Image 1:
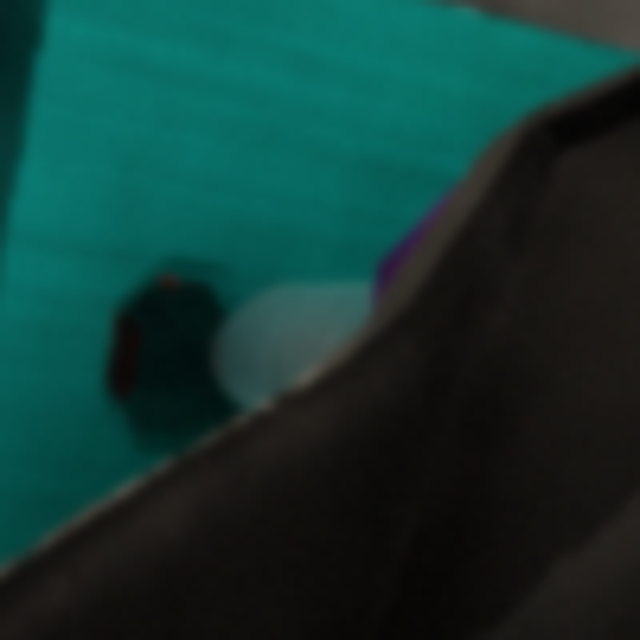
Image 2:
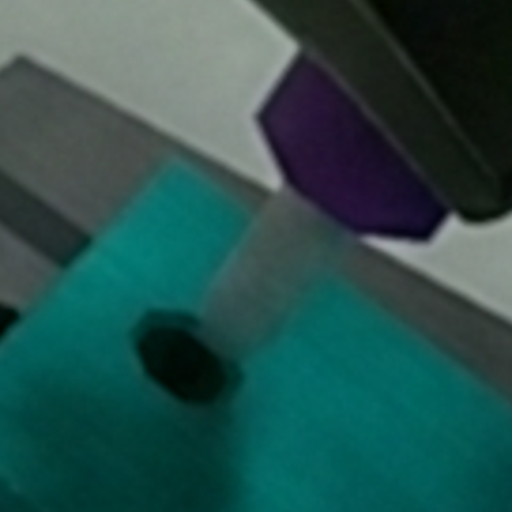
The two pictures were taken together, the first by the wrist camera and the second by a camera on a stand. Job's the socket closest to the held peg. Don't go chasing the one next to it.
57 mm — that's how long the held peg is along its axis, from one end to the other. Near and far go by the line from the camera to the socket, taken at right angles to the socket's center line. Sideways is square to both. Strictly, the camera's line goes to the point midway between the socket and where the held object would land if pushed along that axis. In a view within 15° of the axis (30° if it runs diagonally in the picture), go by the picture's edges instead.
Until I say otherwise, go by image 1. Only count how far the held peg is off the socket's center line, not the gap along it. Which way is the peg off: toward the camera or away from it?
Away from the camera, 1.8 mm.
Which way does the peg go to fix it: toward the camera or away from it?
Toward the camera, 1.8 mm.
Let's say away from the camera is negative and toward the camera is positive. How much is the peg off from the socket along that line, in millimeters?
-1.8 mm
